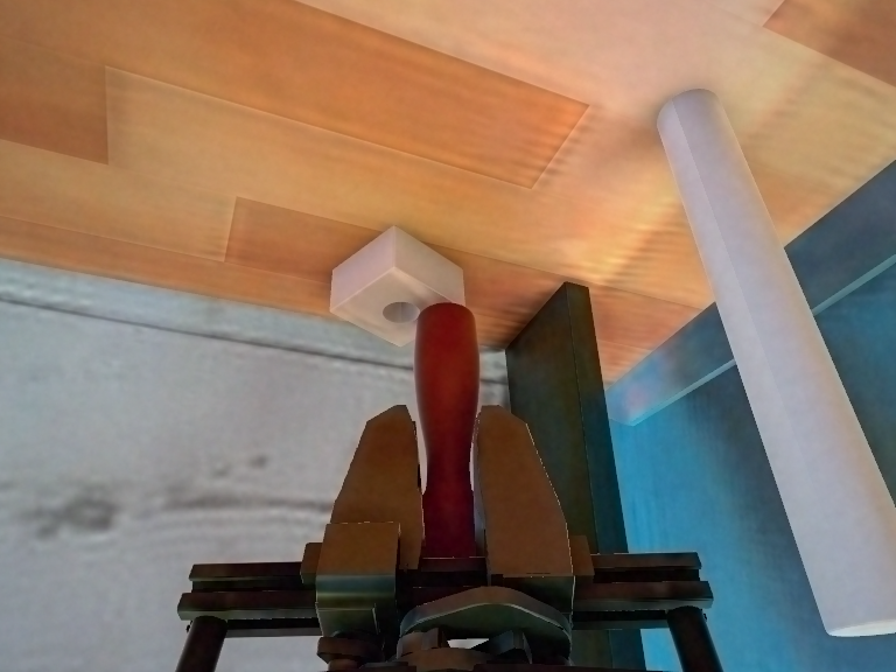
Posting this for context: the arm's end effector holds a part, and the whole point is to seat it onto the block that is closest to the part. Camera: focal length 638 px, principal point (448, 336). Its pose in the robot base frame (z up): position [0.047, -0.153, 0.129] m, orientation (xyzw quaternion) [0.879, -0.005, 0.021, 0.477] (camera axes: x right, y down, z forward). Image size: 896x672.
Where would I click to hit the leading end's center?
(446, 320)

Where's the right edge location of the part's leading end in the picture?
(475, 320)

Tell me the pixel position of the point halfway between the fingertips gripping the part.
(447, 441)

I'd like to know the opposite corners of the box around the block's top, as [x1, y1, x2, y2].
[328, 267, 467, 348]

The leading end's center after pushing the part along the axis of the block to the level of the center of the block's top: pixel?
(445, 302)

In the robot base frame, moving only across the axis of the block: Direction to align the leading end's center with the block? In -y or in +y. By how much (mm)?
-y, 4.1 mm

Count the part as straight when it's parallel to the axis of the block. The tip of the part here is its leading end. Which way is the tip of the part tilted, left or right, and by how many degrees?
Right, 1.8 degrees

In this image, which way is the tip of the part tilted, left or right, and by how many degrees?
Right, 1.8 degrees

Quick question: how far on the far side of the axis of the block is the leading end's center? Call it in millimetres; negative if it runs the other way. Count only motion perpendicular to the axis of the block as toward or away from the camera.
-4.2

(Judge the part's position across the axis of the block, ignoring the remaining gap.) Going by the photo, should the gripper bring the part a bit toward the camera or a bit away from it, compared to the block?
A bit away from the camera, 4.2 mm.

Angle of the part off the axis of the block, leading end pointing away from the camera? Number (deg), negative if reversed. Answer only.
5.0

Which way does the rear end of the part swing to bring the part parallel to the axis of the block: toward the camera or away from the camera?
away

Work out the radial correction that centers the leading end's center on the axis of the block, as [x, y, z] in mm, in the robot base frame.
[-14.3, -4.1, 0.0]

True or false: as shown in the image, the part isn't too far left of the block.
True

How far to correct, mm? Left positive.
14.3 mm

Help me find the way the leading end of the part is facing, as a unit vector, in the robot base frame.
[0.03, -0.09, -1.00]

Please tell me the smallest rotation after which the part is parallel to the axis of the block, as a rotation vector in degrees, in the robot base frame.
[5, 2, 0]
